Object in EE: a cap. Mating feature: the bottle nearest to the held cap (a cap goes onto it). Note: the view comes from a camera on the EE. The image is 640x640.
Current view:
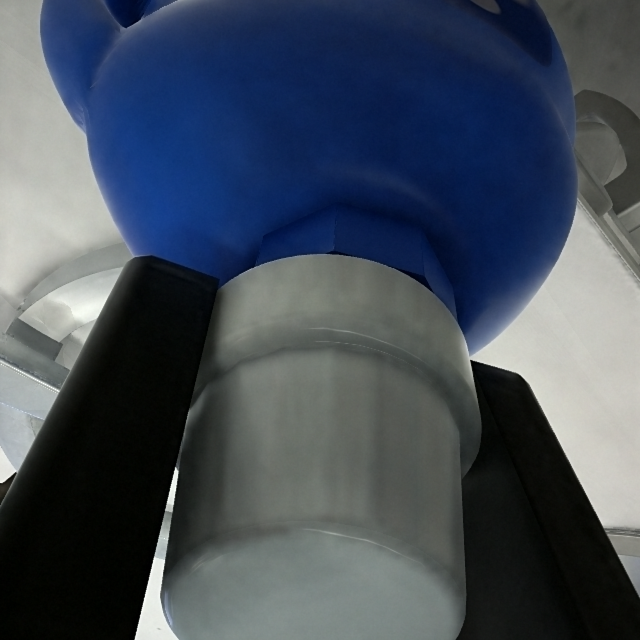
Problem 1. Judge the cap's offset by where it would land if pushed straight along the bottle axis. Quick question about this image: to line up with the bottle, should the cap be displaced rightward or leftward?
It should be displaced rightward.

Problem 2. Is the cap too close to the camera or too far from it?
Too far

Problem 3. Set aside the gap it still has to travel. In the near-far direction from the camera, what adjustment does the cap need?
Move it nearer the camera.

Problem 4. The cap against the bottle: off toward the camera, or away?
away
